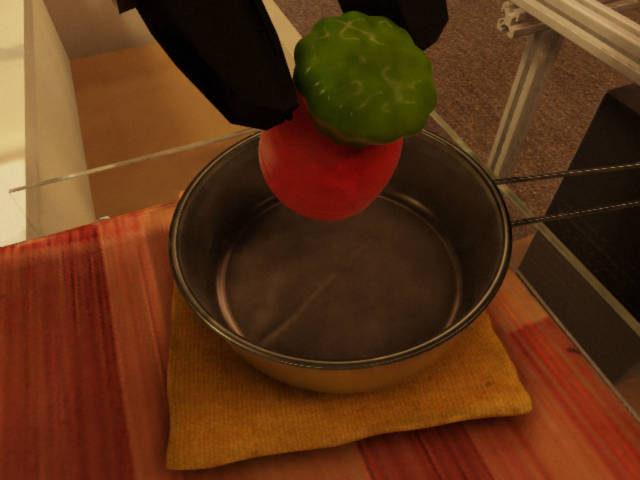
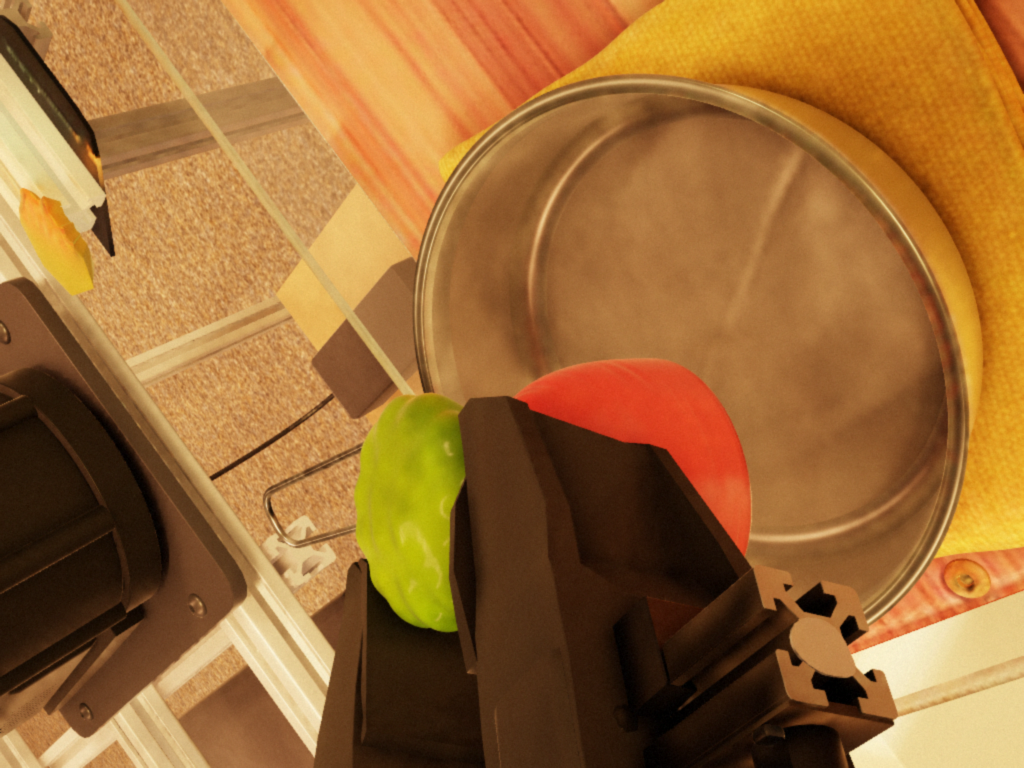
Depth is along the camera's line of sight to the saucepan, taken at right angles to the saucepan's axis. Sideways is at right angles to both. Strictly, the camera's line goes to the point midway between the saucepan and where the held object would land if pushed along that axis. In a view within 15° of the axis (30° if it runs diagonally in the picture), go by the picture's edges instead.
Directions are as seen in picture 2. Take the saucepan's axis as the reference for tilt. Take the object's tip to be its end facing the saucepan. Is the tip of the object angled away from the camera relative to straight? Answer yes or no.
no

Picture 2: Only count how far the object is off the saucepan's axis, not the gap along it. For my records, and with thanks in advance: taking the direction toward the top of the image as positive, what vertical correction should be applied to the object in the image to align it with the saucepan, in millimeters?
+11.2 mm

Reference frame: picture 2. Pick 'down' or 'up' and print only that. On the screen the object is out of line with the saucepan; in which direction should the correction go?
up

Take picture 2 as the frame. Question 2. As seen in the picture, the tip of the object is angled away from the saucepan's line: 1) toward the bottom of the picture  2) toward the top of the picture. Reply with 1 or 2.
1

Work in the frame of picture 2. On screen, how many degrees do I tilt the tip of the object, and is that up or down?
26°, up

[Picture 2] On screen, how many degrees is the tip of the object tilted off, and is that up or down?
26°, down
